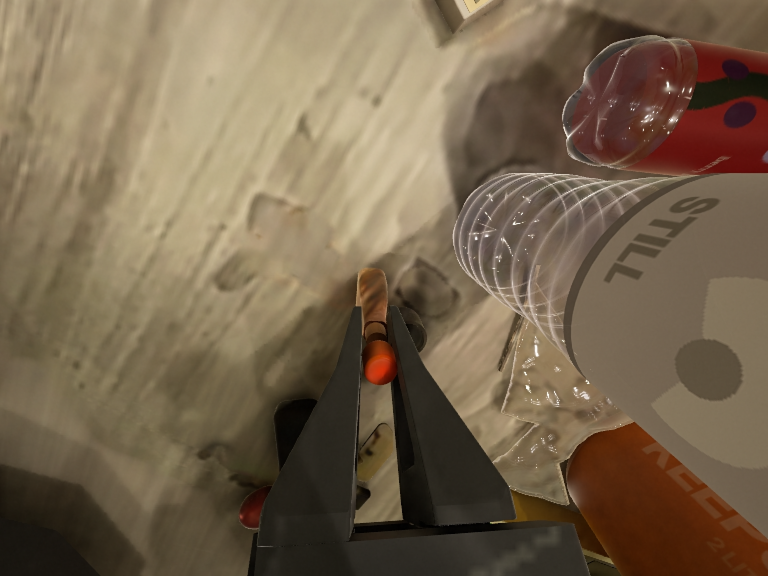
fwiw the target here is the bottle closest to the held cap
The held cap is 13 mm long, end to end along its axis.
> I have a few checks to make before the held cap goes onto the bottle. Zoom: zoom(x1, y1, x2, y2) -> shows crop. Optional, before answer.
zoom(320, 290, 420, 390)
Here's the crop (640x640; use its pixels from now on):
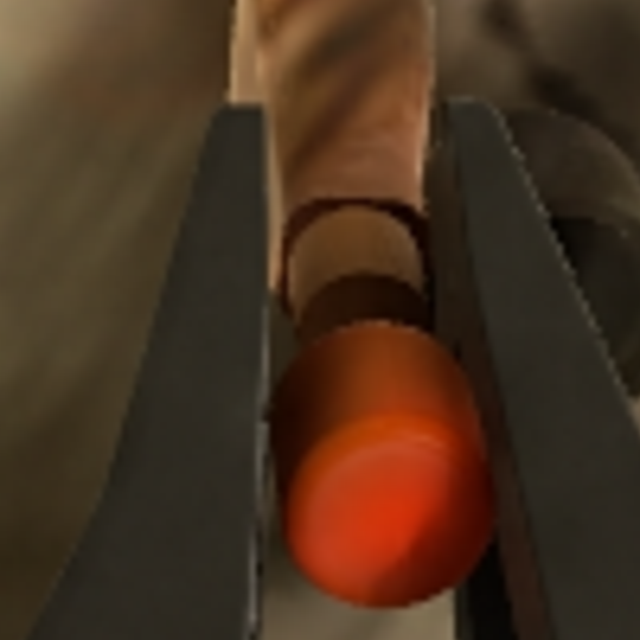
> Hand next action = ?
Swing the held cap's rear end 6° away from the viewer, pivoting on its leading end. Move the held cap 2 mm away from the viewer. Then slide it straight on.
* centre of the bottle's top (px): (364, 333)
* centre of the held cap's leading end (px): (370, 411)
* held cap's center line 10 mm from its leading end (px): (385, 491)
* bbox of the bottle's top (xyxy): [294, 271, 433, 392]
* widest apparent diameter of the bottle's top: 139 px
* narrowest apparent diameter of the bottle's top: 120 px
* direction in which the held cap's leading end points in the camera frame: [-0.10, -0.24, 0.96]
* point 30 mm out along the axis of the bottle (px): (411, 624)
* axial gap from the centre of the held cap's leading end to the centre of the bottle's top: 12 mm
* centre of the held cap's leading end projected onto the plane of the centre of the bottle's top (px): (354, 311)
